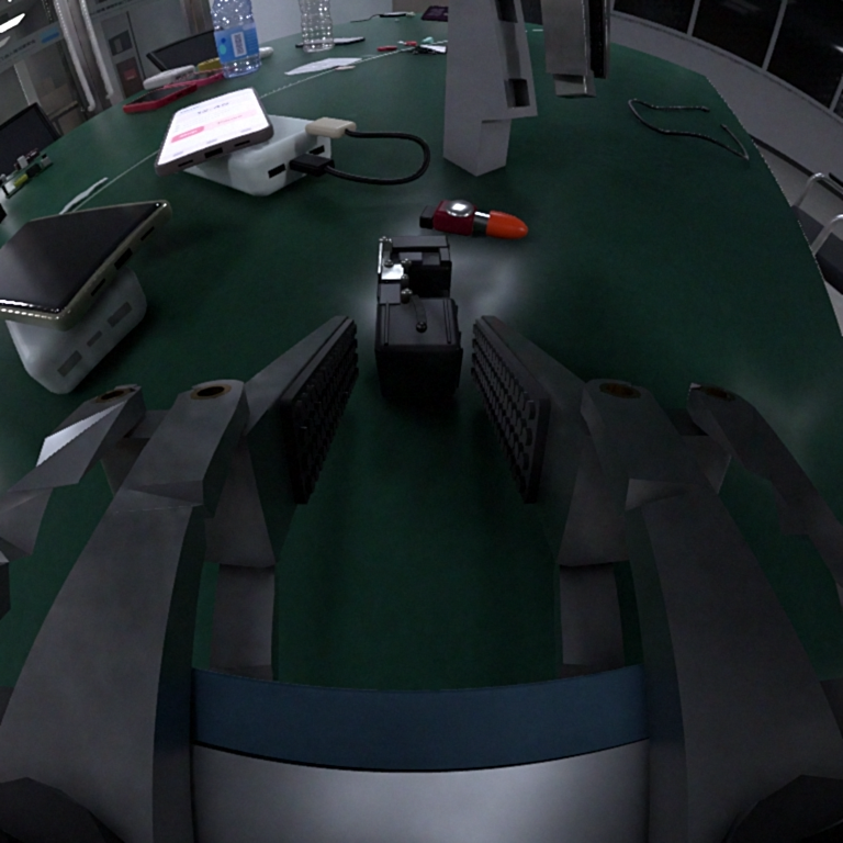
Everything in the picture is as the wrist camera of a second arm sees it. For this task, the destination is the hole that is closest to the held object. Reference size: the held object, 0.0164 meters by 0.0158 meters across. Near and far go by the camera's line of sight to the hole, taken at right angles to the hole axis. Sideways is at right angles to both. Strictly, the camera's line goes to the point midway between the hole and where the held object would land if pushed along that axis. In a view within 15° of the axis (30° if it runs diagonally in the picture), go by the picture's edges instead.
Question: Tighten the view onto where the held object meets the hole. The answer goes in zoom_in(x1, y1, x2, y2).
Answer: zoom_in(430, 0, 600, 170)
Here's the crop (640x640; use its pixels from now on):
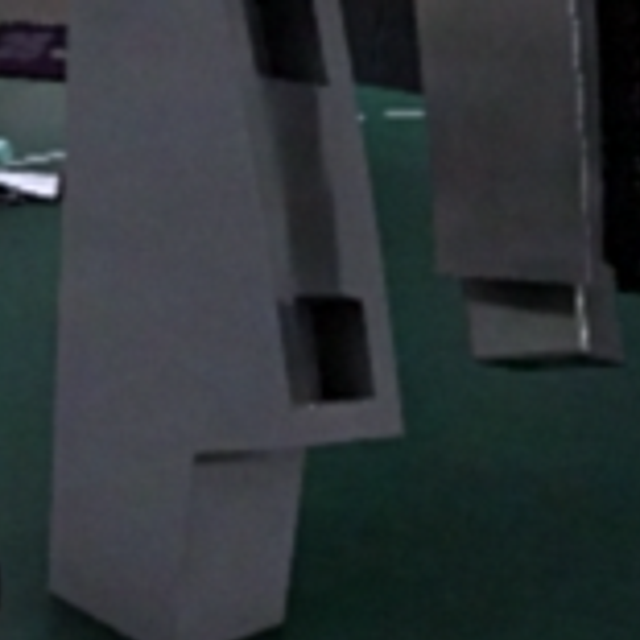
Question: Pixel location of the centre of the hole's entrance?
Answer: (336, 349)
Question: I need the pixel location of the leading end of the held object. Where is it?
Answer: (489, 317)
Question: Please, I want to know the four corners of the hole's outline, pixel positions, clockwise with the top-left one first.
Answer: (292, 294), (362, 295), (376, 401), (308, 406)
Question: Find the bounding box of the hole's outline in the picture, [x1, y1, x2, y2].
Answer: [292, 294, 376, 406]
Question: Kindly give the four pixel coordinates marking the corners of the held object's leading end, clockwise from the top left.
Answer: (455, 259), (506, 274), (520, 373), (470, 364)
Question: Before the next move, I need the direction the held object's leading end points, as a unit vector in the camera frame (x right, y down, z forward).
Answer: [-0.71, -0.31, 0.63]
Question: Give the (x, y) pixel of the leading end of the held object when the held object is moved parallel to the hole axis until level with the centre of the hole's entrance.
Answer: (313, 327)
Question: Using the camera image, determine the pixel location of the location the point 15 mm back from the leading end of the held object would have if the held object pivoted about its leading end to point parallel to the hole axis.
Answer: (585, 316)
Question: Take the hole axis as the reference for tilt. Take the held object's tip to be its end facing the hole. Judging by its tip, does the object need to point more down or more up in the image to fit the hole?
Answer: up
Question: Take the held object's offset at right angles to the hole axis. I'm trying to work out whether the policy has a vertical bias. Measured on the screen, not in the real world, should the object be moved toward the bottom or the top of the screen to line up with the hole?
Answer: Bottom
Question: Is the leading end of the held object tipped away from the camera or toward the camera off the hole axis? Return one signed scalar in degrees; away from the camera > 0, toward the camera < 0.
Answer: -4
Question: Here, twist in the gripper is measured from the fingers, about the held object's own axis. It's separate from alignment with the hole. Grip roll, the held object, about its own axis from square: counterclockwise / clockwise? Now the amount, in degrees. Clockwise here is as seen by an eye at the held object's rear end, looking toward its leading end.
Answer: Clockwise, 5°
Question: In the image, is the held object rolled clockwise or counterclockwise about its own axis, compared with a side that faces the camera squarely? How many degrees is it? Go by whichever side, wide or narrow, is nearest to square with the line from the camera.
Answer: Clockwise, 9°
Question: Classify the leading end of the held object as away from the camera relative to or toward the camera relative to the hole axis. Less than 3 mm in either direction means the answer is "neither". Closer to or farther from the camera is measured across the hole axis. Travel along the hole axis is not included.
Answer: Toward
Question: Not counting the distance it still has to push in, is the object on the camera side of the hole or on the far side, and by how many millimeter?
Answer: On the camera side, 5 mm.
